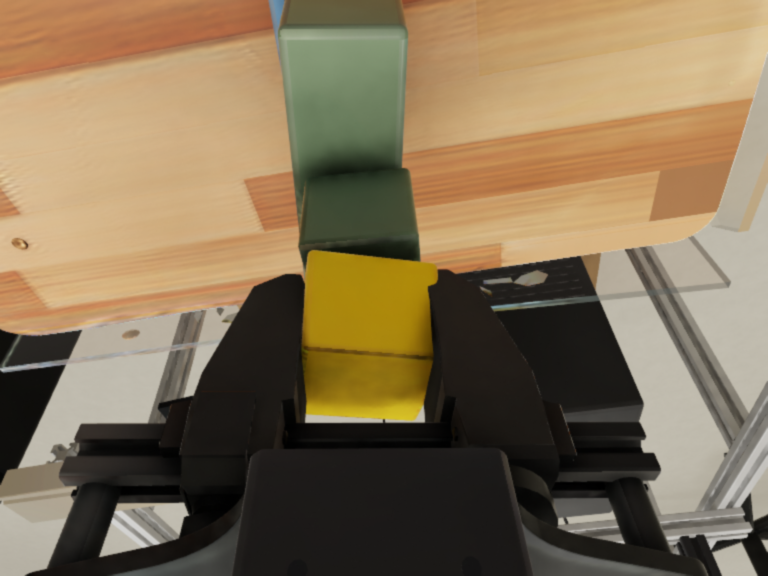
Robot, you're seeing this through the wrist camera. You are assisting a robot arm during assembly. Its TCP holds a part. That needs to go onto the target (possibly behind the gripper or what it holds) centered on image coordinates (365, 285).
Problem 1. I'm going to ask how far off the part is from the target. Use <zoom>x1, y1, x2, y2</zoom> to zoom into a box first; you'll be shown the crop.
<zoom>260, 200, 540, 480</zoom>
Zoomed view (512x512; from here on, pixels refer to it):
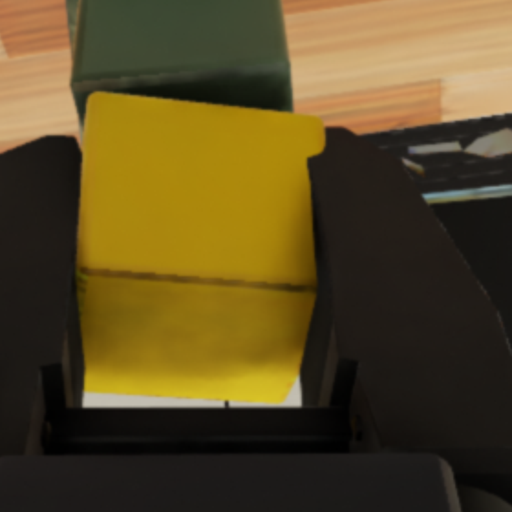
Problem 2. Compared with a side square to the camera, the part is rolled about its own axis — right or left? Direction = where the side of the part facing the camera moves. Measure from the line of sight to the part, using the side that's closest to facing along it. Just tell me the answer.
right
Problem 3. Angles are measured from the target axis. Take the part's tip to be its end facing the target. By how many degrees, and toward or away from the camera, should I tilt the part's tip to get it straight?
6 degrees, away from the camera.
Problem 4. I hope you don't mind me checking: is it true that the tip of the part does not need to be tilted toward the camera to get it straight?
Yes
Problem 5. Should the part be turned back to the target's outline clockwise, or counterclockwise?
counterclockwise
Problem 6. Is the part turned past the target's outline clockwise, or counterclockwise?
clockwise
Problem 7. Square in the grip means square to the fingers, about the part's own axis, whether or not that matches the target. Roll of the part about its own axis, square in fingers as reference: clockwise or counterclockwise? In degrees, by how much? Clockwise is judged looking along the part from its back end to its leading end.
8 deg clockwise
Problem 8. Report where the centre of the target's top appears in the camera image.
[192, 156]
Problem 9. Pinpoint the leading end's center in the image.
[190, 172]
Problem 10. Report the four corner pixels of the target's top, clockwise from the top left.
[66, 83], [290, 61], [301, 220], [108, 237]
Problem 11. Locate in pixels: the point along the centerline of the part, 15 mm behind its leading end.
[191, 266]
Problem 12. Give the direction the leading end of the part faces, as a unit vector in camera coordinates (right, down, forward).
[-0.03, -0.78, 0.63]
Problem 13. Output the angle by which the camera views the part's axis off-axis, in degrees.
52
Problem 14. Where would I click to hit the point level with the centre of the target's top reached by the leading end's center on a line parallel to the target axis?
[190, 156]
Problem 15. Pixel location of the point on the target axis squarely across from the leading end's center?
[192, 172]
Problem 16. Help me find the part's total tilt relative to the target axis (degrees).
6
